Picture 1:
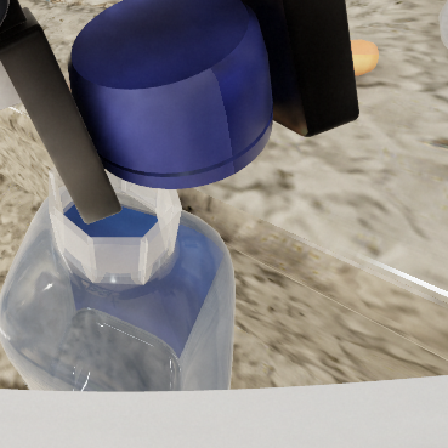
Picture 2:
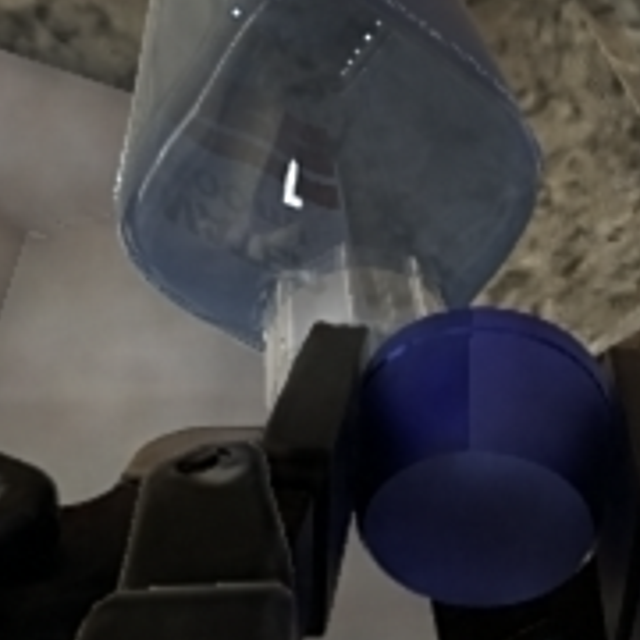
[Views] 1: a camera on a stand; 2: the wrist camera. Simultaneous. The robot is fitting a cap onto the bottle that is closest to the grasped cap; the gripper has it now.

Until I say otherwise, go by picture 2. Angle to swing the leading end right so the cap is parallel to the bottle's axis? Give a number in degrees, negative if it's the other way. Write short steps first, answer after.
Leading end at (484, 403)
20 mm back along its center line: (478, 524)
If it were straight, that would be at (517, 524)
The difference has a component of 37.9 px left
At about 9.06 px/mm, that's 37.9 / 9.06 = 4.2 mm
Its tail end leans asin(4.2 / 20) = 12° that way, so its leading end points right
=> -12
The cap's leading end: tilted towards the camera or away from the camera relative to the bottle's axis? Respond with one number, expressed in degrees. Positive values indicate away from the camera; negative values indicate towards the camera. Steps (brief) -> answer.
If it were straight, the cap would be seen about 44° from end-on
It's seen about 42° from end-on
Its tail end leans 44 - 42 = 2° towards the camera, so its leading end points away from the camera
=> 2
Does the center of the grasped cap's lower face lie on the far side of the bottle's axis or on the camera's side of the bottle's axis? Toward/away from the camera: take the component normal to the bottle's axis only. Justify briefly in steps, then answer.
Picture 2: leading end at (484, 403), bottle at (367, 394)
Picture 1: leading end at (167, 121), bottle at (109, 187)
Let g be the gap along the axis, d the offset away from picture 2's camera, and s the offset to the right in picture 2
s ≈ 14.5 mm
In picture 2 it looks 3.2 mm out along the axis: 0.67 g + 0.74 d - 0.06 s = 3.2
In picture 1 it looks 13.1 mm out along the axis: 0.58 g - 0.7 d + 0.42 s = 13.1
Solving: g = 8.9 mm, d = -2.6 mm
=> Camera's side
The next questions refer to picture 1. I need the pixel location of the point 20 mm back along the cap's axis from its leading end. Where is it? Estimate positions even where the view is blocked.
(150, 40)
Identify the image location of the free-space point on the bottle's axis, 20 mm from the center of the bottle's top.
(106, 116)
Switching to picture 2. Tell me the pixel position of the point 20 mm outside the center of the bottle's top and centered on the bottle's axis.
(383, 507)
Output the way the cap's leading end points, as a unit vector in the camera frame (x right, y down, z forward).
[-0.01, -0.60, 0.80]
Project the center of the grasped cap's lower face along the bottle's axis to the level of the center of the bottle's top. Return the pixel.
(472, 358)
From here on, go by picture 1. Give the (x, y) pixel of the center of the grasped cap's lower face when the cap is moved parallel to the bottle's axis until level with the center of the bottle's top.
(163, 151)
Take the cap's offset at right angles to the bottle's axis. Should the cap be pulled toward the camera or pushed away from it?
pulled
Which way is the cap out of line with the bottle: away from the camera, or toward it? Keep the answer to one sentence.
It is out of line away from the camera.
